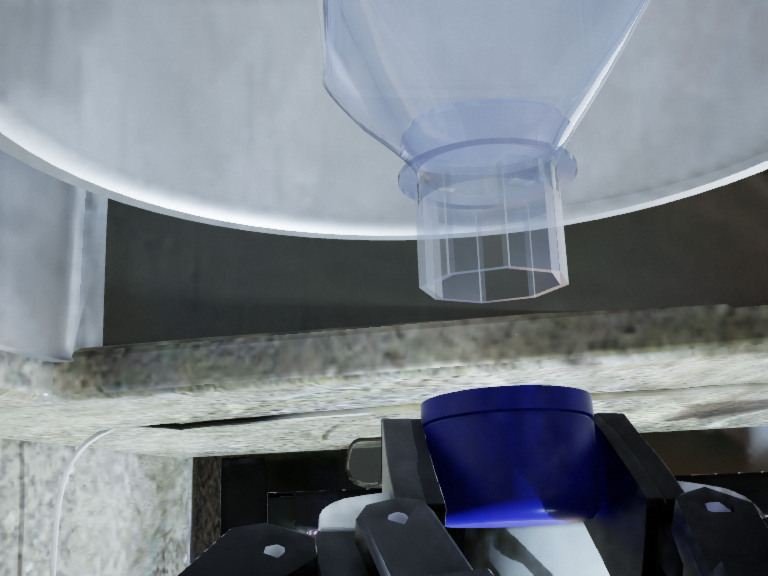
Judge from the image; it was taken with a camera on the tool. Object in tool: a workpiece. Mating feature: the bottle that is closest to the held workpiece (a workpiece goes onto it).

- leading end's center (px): x=505, y=402
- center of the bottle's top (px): x=494, y=286
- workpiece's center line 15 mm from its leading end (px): x=511, y=484
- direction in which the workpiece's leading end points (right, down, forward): [-0.03, -0.95, 0.31]

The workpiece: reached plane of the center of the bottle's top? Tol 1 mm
no
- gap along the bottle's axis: 18.4 mm
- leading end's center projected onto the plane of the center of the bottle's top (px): x=498, y=306

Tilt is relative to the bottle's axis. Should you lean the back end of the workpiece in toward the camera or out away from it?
away

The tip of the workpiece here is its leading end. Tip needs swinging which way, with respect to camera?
Toward the camera.

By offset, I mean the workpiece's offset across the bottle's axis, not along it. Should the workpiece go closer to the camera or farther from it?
Closer

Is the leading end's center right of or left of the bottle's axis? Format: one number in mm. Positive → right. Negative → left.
+0.5

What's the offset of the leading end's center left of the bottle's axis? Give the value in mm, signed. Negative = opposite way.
-0.5
